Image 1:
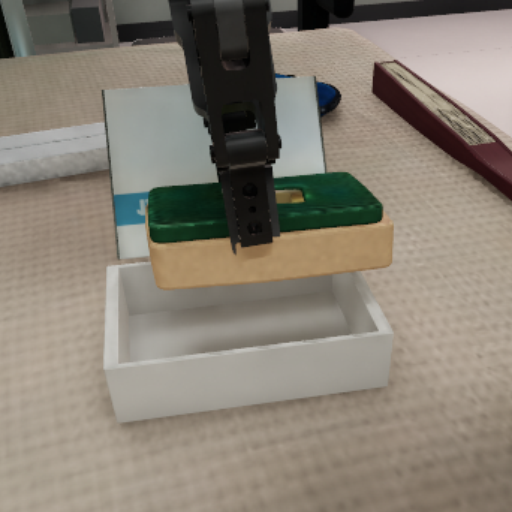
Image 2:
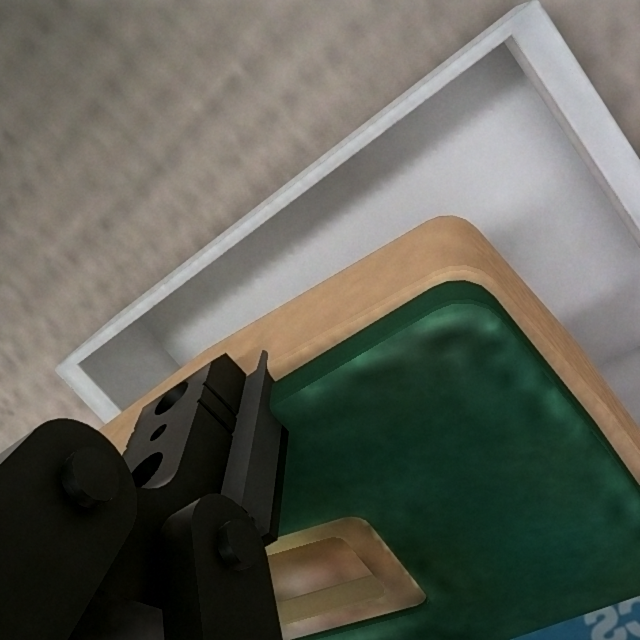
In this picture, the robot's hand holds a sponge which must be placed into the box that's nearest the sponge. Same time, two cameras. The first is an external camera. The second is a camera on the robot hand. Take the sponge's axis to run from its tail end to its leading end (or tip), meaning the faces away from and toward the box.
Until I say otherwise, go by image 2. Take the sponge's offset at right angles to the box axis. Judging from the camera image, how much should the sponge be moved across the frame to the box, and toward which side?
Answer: 7 mm toward the right

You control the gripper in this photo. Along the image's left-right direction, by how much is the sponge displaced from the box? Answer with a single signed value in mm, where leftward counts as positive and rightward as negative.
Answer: +7 mm

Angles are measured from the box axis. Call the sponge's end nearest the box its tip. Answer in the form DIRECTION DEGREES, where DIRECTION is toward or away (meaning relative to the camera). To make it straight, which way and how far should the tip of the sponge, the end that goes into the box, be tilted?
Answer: away 6

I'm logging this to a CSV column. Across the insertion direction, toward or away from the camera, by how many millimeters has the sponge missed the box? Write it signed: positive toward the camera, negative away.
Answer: -12

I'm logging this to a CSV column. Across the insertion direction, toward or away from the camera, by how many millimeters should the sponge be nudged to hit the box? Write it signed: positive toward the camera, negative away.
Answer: 12

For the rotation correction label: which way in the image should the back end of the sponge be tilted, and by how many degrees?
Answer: Left, 7°
